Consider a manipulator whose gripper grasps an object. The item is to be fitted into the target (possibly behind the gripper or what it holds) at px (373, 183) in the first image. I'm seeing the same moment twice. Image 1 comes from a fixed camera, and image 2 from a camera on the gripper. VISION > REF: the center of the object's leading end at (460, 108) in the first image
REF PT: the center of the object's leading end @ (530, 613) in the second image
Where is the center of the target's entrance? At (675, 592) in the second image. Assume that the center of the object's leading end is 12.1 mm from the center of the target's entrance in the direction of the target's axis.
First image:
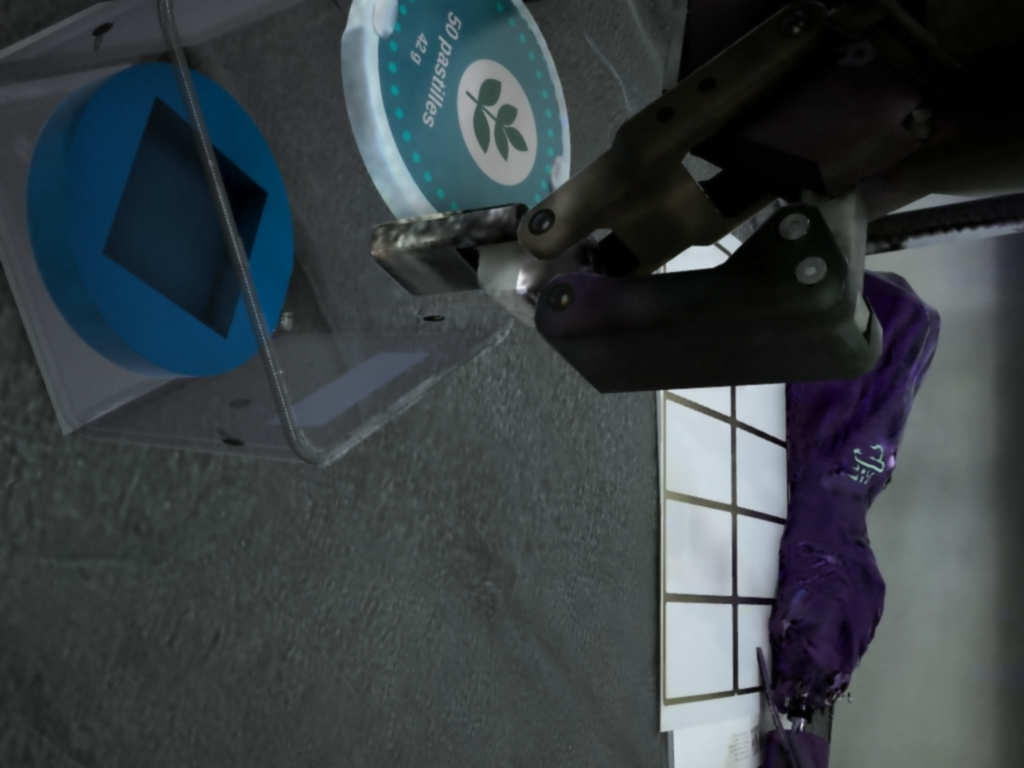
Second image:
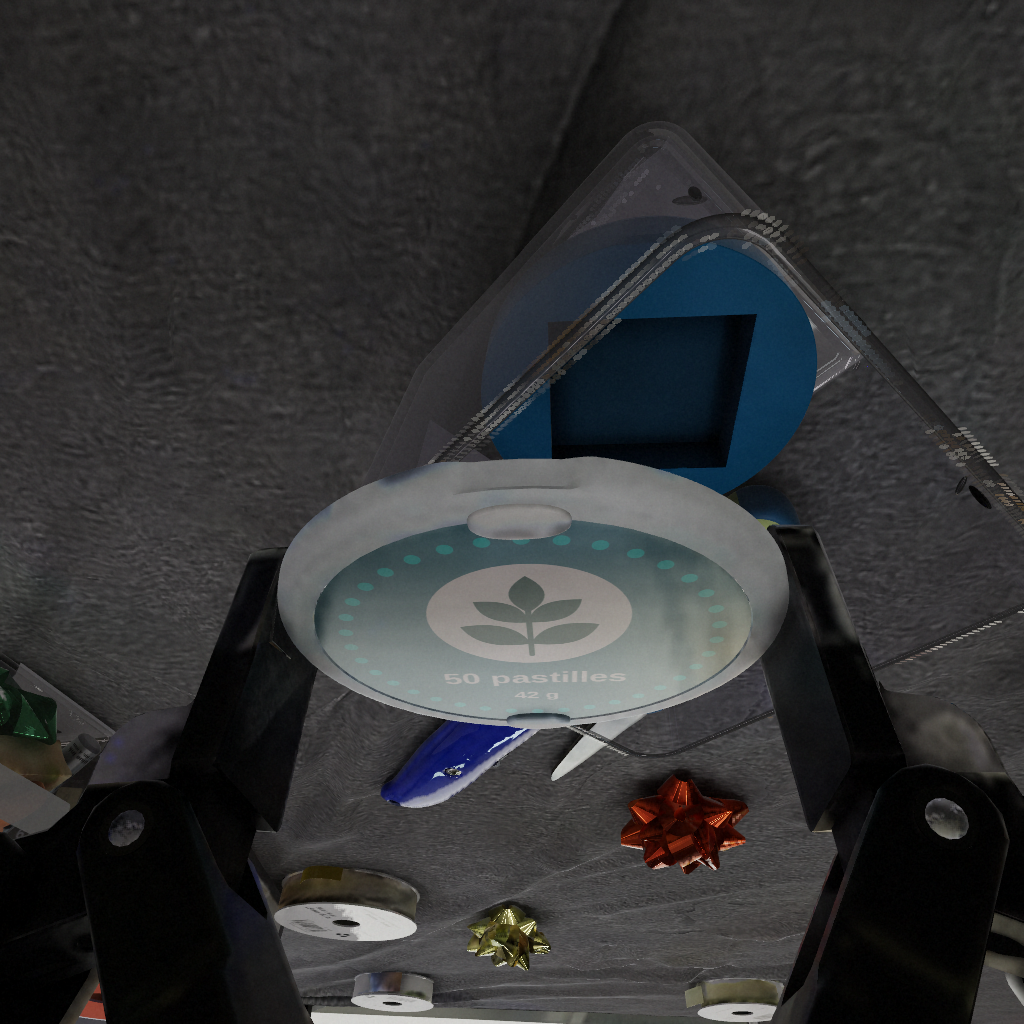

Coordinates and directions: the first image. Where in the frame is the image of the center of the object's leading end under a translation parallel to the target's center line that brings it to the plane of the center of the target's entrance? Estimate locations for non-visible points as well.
(417, 118)
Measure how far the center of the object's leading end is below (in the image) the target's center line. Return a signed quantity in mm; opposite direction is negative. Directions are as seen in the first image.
-12.4
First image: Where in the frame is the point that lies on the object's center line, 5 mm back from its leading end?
(477, 103)
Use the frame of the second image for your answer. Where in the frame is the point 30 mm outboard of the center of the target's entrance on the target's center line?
(701, 749)
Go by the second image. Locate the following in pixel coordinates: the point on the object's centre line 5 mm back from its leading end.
(531, 642)
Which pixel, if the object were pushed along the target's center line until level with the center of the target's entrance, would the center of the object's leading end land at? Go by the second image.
(532, 557)
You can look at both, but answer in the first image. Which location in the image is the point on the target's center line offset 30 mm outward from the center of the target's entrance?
(487, 161)
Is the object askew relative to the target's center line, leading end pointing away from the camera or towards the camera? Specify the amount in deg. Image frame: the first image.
Away, 7 deg
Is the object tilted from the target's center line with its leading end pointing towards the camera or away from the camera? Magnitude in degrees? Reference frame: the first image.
Away, 7 deg
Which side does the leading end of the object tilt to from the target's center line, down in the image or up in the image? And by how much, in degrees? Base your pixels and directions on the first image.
Down, 5 deg
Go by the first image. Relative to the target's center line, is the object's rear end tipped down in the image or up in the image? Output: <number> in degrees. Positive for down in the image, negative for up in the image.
-5
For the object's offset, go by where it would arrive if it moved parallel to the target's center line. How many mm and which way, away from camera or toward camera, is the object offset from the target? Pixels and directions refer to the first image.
24.2 mm away from the camera.
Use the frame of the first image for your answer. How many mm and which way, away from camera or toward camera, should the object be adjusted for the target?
24.2 mm toward the camera.
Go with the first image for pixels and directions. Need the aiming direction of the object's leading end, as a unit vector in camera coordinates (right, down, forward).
[-0.79, 0.11, 0.61]
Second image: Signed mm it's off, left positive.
24.5 mm
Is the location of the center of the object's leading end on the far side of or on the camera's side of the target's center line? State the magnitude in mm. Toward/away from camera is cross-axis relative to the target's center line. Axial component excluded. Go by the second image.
Camera's side, 11.9 mm
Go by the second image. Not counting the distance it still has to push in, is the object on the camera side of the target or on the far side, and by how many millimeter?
On the camera side, 11.9 mm.
